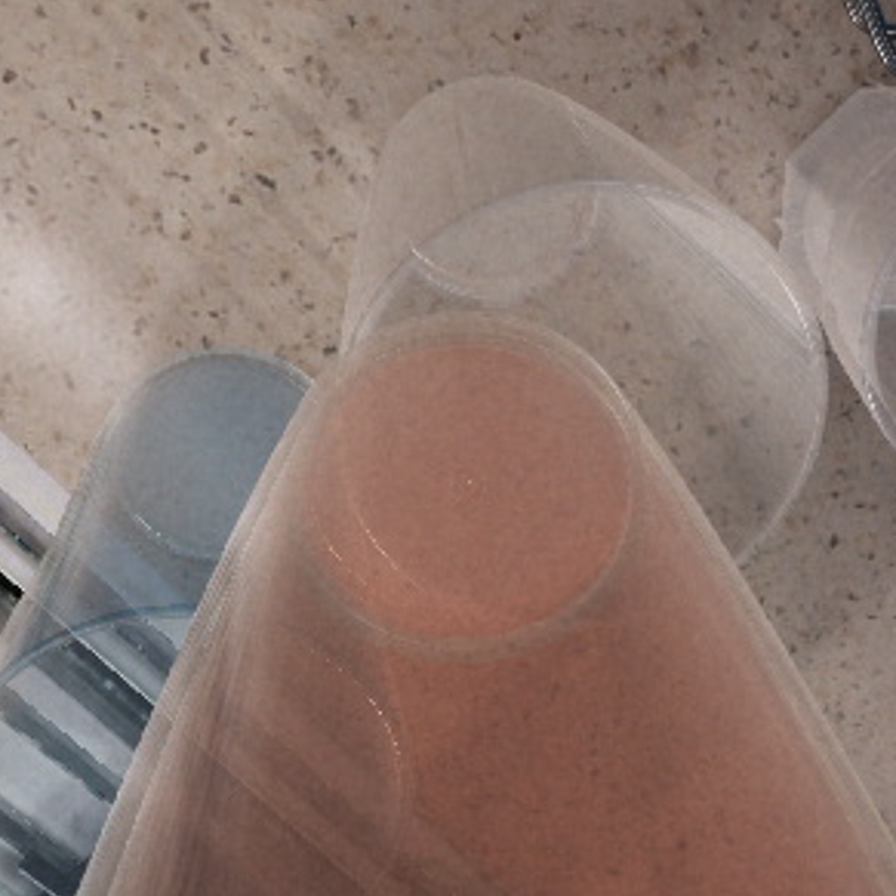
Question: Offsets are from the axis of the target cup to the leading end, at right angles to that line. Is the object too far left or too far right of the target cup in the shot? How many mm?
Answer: Left, 22 mm
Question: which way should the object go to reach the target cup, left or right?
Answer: right
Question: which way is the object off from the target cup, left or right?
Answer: left
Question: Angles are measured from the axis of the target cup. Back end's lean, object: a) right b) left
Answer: b
